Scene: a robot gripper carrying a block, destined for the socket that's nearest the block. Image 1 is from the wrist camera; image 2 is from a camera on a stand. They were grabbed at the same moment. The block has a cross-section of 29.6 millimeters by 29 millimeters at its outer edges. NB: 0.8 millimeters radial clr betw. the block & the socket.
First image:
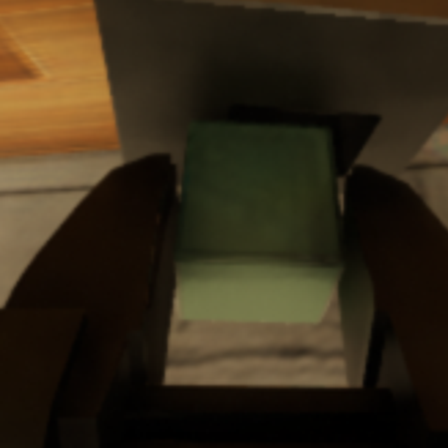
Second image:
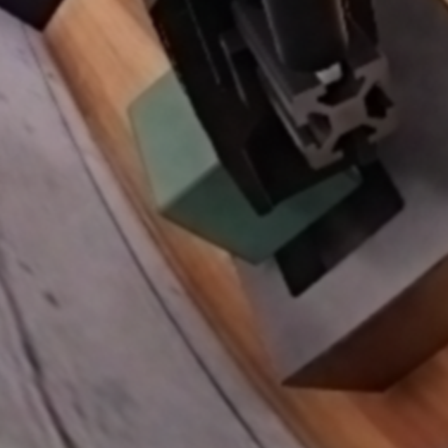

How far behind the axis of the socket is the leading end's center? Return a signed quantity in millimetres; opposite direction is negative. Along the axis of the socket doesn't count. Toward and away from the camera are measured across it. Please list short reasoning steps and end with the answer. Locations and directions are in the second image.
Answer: The second image: leading end at (283, 176), socket at (317, 196)
The first image: leading end at (255, 159), socket at (294, 144)
Let g be the gap along the axis, d the offset away from the second image's camera, and s the offset downward in the second image
s ≈ -0.8 mm
In the second image it looks 8.1 mm out along the axis: 0.68 g + 0.73 d = 8.1
In the first image it looks -8.7 mm across the axis (right is positive): -0.93 d + 0.36 s = -8.7
Solving: g = 2.2 mm, d = 9.0 mm
Answer: 9.0
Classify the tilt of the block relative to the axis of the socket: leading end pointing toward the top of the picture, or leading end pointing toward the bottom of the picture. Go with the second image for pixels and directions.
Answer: down
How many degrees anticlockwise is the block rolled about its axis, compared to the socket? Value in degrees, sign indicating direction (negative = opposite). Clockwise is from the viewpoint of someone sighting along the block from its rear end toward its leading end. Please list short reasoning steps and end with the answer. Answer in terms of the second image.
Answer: Across its leading end, its midline runs from (233, 217) to (336, 133)
Matched to the socket, that would run from (232, 214) to (337, 136)
So it's rolled about 3° anticlockwise
Answer: 3
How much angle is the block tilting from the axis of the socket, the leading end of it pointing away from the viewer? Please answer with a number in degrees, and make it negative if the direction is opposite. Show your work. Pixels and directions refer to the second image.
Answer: If it were straight, the block would be seen about 46° from end-on
It's seen about 43° from end-on
Its rear end leans 46 - 43 = 3° toward the viewer, so its leading end points away from the viewer
Answer: 3
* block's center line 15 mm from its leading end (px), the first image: (255, 221)
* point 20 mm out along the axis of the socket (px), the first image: (297, 235)
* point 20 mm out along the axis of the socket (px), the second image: (248, 165)
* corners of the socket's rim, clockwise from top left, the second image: (245, 186), (341, 96), (407, 205), (293, 300)
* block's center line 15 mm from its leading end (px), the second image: (240, 145)
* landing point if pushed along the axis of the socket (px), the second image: (290, 179)
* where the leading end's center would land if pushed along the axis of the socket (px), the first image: (256, 150)
